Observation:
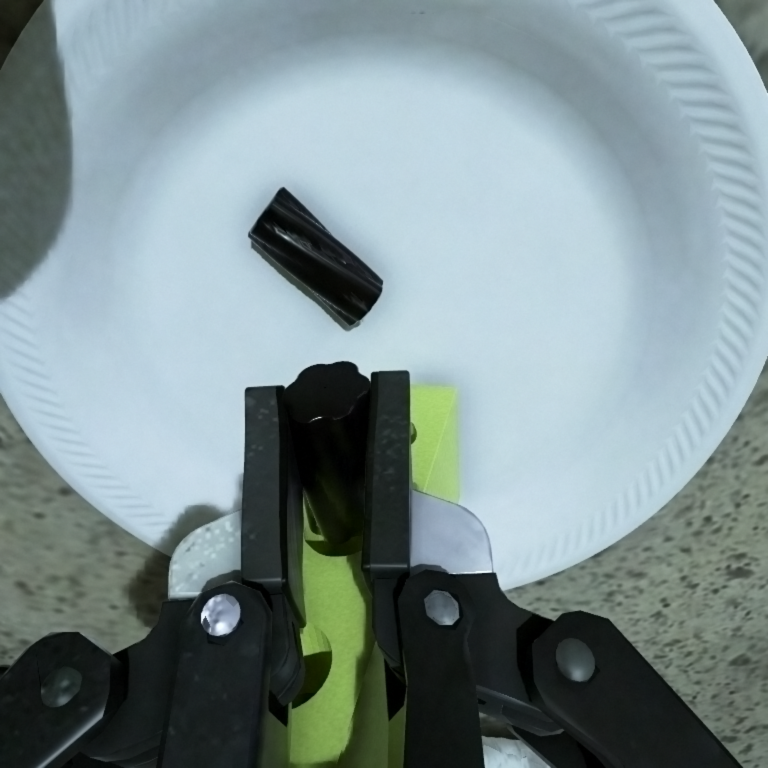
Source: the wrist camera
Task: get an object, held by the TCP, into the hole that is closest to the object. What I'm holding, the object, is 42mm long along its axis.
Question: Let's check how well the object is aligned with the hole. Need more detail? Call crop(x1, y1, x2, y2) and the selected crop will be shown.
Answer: crop(200, 300, 560, 660)
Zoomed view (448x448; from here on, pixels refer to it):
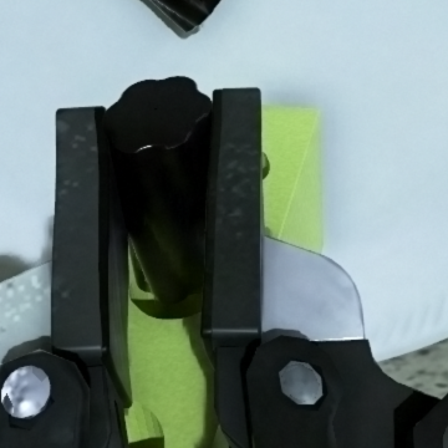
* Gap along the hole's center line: 3.0 mm
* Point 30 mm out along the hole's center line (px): [156, 148]
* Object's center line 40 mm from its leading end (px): [151, 115]
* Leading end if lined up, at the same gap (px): [176, 268]

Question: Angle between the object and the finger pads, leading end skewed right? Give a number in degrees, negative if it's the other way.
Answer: 2.0

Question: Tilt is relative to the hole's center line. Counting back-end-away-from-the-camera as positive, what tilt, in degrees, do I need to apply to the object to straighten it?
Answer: 13.1 degrees

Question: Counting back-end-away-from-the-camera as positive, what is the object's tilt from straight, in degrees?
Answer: -13.1 degrees
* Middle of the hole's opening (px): [178, 280]
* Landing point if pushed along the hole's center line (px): [181, 280]
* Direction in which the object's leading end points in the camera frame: [0.05, 0.71, 0.70]
